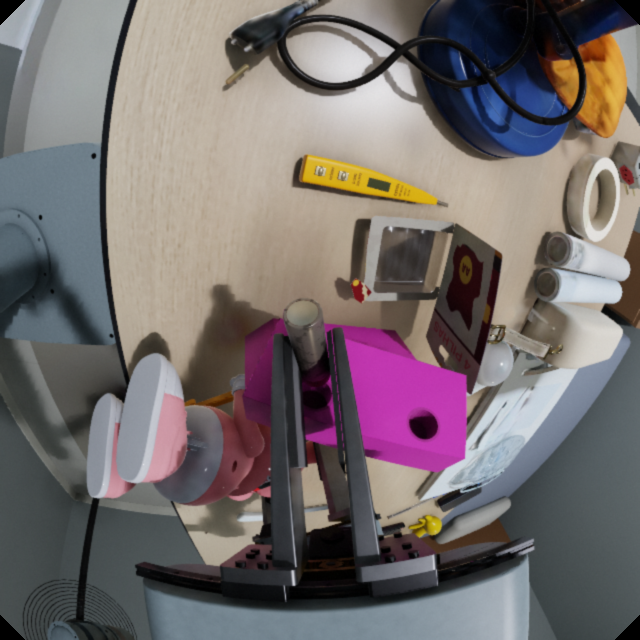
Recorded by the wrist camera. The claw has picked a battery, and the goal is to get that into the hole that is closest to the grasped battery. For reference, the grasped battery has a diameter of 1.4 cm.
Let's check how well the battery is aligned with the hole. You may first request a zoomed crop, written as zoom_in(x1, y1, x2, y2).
zoom_in(230, 290, 400, 460)
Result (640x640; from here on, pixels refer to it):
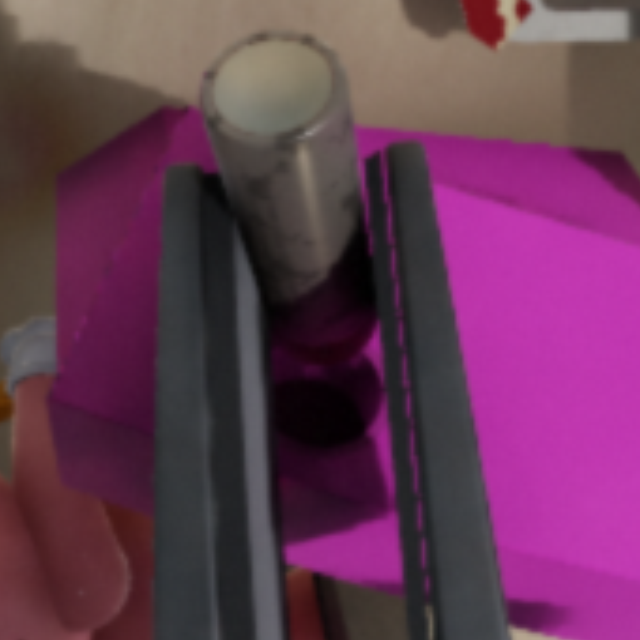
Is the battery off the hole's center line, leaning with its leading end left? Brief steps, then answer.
Leading end at (325, 321)
50 mm back along its center line: (272, 86)
If it were straight, that would be at (398, 60)
The difference has a component of 112.5 px left
At about 10.7 px/mm, that's 112.5 / 10.7 = 10.5 mm
Its rear end leans asin(10.5 / 50) = 12° that way, so its leading end points right
Answer: no
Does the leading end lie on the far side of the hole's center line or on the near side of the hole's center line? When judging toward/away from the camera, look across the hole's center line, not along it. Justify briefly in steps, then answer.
Leading end at (325, 321), hole at (320, 389)
Gap along the axis ≈ 10.6 mm
Pushed straight in, it lands at (314, 359)
Its miss has a component of 27.4 px to the far side
Scale that way ≈ 6.44 px/mm
Offset = 27.4 / 6.44 = 4.3 mm
Answer: far side
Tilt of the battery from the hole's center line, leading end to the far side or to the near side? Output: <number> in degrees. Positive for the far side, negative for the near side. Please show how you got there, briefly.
Leading end at (325, 321)
50 mm back along its center line: (272, 86)
If it were straight, that would be at (398, 60)
The difference has a component of 48.9 px to the near side
At about 7.86 px/mm, that's 48.9 / 7.86 = 6.2 mm
Its rear end leans asin(6.2 / 50) = 7° that way, so its leading end points to the far side
Answer: +7
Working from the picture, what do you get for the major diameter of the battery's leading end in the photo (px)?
105
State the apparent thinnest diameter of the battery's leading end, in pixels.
93
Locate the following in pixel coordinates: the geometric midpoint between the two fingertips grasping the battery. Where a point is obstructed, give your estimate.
(306, 212)
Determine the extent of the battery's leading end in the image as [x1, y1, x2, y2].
[273, 275, 377, 369]
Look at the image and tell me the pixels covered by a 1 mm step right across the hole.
7.4
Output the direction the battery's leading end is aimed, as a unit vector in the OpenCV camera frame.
[0.09, 0.59, 0.80]
